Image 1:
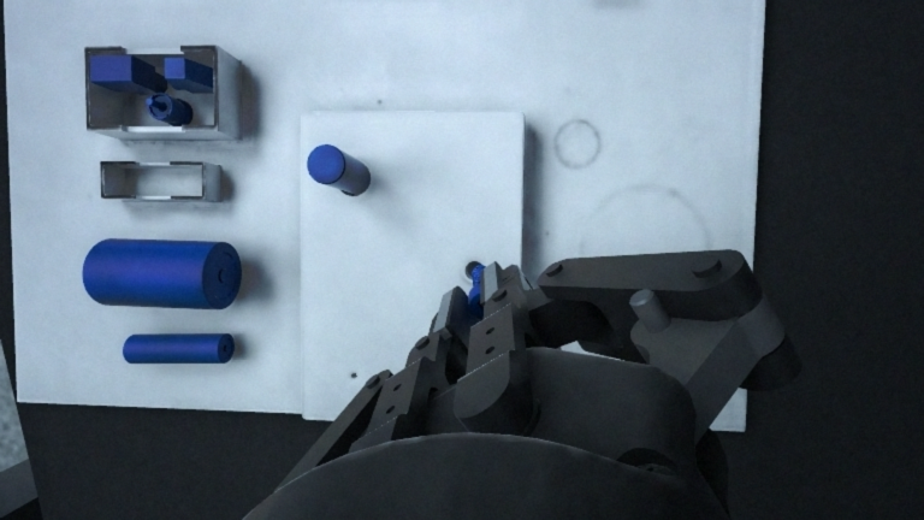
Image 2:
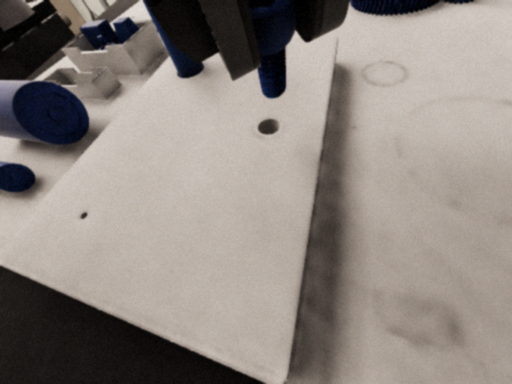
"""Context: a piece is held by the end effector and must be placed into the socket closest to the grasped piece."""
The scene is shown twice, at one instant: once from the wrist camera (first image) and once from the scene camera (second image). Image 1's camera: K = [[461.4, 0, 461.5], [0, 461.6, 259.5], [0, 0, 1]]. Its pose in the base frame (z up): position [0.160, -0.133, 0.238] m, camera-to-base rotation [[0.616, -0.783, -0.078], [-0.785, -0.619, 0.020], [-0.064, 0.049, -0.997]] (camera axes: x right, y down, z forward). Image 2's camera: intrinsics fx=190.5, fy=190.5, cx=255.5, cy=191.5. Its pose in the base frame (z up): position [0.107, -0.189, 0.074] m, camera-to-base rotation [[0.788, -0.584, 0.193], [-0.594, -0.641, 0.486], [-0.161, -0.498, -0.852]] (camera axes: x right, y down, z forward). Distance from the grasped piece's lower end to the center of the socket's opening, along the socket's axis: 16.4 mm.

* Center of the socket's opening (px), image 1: (474, 270)
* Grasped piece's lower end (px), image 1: (481, 273)
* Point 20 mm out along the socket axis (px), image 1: (473, 274)
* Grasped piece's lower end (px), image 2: (273, 88)
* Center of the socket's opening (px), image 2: (268, 126)
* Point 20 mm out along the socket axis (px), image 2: (262, 77)
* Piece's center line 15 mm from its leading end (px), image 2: (269, 49)
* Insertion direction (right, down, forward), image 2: [0.16, 0.50, 0.85]
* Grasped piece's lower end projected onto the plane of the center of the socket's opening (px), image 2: (277, 126)
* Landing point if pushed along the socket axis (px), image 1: (482, 270)
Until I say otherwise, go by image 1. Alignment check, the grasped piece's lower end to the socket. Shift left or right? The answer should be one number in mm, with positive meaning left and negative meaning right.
3.4
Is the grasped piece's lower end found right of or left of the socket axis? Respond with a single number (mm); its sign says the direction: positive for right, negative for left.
3.4
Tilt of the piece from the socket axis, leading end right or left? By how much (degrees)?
5° left
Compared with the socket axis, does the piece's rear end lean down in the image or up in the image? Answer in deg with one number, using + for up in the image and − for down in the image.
-22
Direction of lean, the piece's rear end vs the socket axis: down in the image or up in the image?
Down
